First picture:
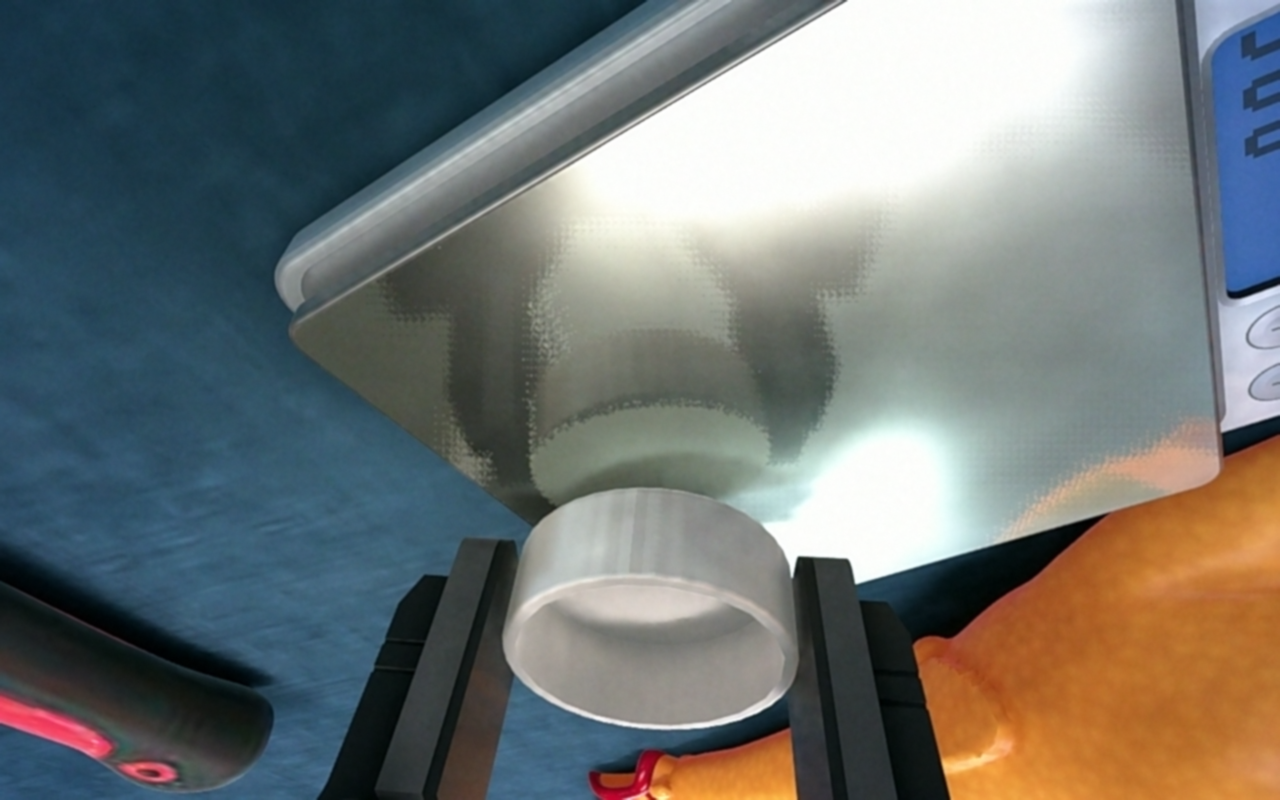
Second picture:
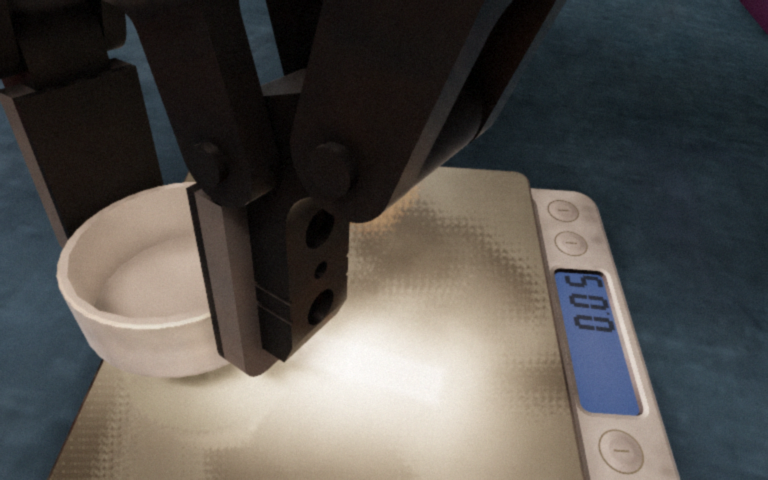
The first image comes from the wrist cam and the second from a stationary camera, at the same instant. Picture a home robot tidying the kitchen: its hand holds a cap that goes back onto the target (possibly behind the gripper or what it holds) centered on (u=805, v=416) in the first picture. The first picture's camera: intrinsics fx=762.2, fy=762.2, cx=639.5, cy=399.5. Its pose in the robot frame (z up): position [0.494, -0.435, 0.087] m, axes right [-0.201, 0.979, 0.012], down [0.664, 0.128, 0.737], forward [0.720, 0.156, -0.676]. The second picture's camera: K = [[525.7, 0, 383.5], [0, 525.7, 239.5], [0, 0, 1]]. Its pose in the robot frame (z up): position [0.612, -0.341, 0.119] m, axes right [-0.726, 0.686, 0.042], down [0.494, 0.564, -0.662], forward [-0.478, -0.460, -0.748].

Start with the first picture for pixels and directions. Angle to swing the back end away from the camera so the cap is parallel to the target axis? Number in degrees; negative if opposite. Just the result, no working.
6
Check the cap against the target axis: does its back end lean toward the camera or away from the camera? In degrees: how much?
toward, 6°
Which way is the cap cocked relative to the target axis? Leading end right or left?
right
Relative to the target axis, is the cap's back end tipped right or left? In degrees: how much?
left, 4°
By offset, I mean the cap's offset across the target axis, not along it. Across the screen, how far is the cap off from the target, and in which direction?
24.0 mm to the left
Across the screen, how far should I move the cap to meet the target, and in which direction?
24.0 mm to the right
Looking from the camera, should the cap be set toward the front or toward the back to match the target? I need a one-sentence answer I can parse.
It should be set toward the front.
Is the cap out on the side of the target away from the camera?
Yes
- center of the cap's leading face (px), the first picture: (655, 569)
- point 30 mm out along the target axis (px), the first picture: (848, 618)
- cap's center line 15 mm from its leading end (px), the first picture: (648, 659)
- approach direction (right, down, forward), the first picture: [-0.01, -0.74, 0.68]
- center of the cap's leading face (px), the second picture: (192, 299)
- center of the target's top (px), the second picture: (345, 296)
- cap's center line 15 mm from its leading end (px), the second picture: (175, 245)
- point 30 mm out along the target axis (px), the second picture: (342, 204)
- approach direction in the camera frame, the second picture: [-0.04, 0.66, 0.75]
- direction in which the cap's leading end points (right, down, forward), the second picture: [-0.03, 0.75, 0.66]
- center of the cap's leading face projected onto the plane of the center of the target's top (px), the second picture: (202, 323)
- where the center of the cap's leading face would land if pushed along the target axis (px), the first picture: (653, 517)
